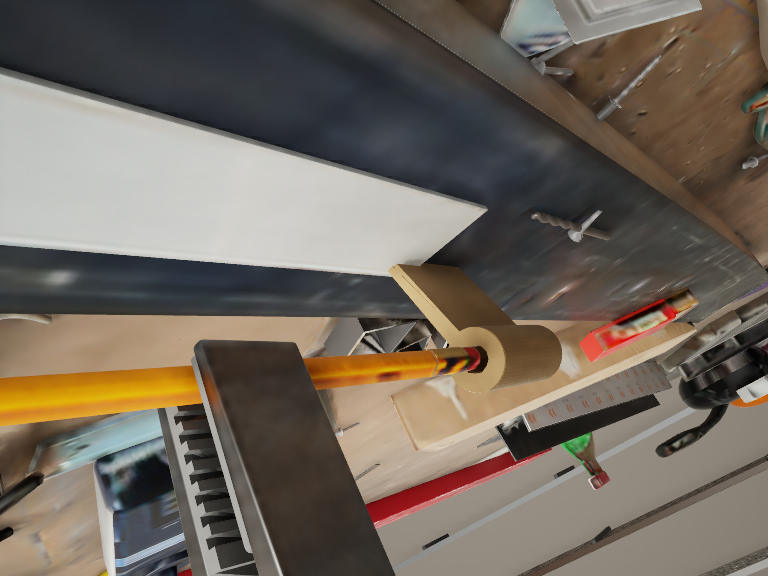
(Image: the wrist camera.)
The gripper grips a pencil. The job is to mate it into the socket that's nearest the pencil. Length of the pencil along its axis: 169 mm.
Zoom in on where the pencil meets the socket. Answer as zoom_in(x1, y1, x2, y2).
zoom_in(420, 300, 520, 400)
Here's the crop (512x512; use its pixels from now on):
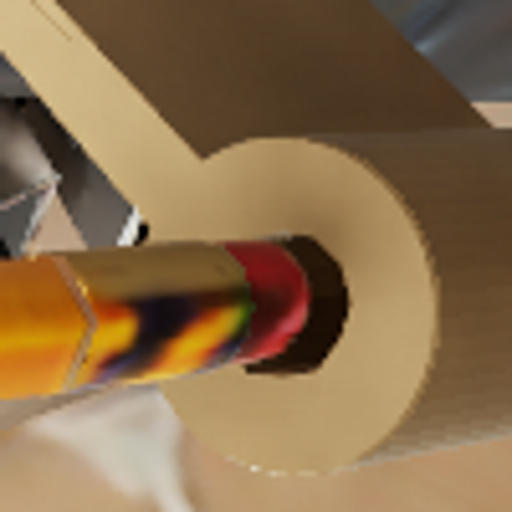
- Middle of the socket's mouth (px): [280, 305]
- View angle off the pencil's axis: 33°
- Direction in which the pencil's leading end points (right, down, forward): [0.65, 0.03, 0.76]
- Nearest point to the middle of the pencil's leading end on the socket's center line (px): [258, 307]
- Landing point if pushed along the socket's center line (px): [291, 296]
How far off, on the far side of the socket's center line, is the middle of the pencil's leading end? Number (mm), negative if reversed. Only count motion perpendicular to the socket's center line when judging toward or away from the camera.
-0.8
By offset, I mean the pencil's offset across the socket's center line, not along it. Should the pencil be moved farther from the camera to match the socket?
Yes
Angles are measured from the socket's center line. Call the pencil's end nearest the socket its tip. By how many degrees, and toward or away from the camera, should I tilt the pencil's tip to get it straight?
5 degrees, away from the camera.
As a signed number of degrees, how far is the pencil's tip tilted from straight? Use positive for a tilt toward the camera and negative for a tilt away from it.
+5°
